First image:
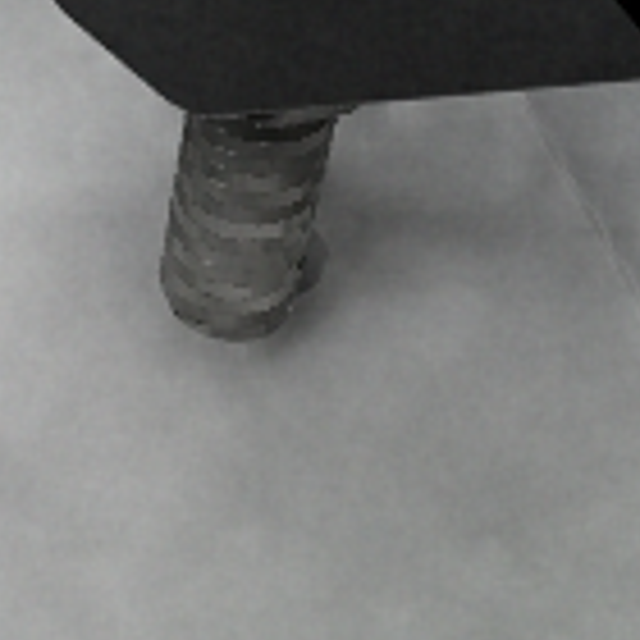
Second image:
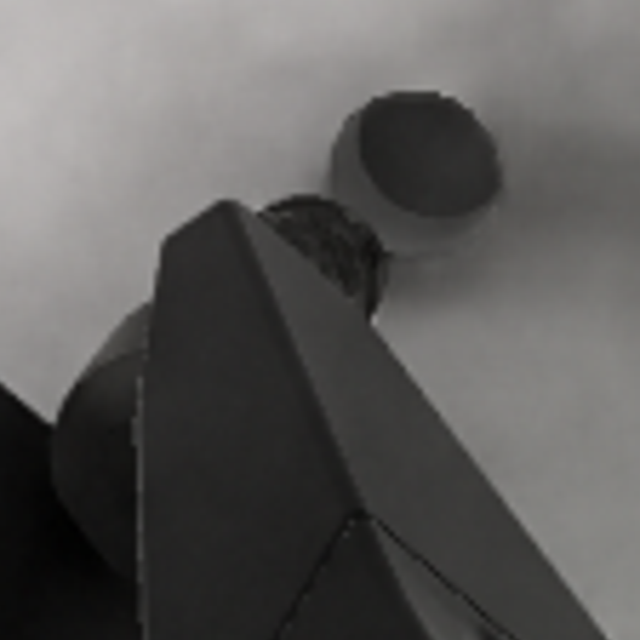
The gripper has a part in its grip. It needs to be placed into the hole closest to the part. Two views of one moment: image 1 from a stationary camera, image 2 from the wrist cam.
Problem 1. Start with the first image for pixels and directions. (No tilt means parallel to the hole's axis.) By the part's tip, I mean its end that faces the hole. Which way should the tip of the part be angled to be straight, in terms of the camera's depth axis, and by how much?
Toward the camera, 7°
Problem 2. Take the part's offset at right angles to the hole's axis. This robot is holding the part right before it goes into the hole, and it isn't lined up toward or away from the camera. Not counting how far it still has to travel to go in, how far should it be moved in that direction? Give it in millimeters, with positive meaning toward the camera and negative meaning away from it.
-6.7 mm
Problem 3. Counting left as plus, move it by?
-1.4 mm
